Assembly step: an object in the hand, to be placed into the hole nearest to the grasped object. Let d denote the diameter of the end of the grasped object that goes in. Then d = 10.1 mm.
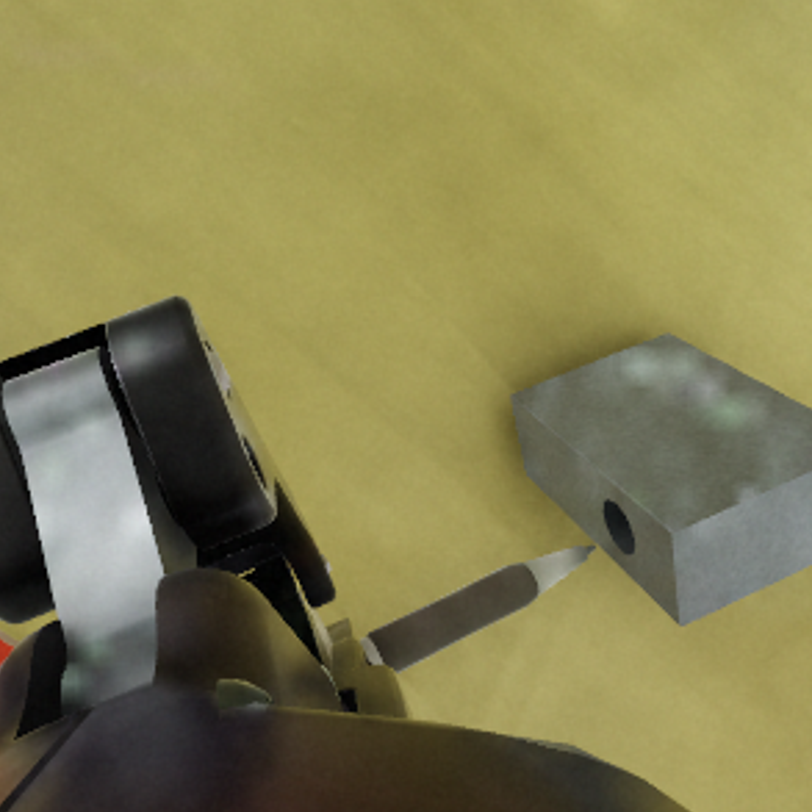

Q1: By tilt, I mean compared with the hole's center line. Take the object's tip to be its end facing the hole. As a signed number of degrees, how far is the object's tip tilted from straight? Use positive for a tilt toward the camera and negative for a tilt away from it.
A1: -9°

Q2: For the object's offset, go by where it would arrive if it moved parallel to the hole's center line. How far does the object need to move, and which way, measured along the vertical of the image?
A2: 2 mm toward the top

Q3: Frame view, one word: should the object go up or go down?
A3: up

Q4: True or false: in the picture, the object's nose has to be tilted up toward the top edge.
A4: False

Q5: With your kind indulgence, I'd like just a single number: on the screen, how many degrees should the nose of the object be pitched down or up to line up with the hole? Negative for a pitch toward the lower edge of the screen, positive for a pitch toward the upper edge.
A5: -2°

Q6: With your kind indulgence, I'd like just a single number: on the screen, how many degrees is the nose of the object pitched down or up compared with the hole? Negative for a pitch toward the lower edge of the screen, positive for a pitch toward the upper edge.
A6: +2°

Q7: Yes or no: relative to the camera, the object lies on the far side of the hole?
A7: Yes

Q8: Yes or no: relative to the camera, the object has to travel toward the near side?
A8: Yes
